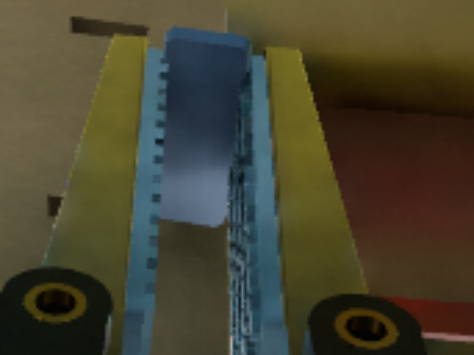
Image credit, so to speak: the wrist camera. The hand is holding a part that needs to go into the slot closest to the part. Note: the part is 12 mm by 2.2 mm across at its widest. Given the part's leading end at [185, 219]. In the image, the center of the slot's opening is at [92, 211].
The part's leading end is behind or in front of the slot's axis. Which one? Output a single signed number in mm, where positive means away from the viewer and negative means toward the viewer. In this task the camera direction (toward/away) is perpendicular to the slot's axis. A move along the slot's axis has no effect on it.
-5.4
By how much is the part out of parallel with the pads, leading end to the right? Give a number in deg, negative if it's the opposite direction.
0
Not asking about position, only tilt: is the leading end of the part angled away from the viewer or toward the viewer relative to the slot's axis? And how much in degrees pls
1° toward
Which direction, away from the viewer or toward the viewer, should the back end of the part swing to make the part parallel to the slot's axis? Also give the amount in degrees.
1° toward
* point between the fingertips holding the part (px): [198, 126]
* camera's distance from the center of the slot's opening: 23.1 cm
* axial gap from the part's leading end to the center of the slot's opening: 7.7 mm
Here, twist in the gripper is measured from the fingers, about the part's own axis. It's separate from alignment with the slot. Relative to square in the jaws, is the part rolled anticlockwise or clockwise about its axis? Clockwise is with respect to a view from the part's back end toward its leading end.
clockwise
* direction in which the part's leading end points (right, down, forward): [-0.06, 0.80, 0.60]
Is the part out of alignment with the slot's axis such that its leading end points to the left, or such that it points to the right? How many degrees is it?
4° right
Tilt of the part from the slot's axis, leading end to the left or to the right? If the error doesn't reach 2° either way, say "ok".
right
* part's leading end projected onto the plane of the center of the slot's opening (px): [177, 254]
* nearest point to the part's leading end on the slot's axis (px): [98, 176]
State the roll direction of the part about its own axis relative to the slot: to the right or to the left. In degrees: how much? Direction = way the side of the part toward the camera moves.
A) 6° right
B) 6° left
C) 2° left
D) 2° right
B
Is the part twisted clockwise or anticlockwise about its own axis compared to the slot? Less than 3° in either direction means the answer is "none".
clockwise
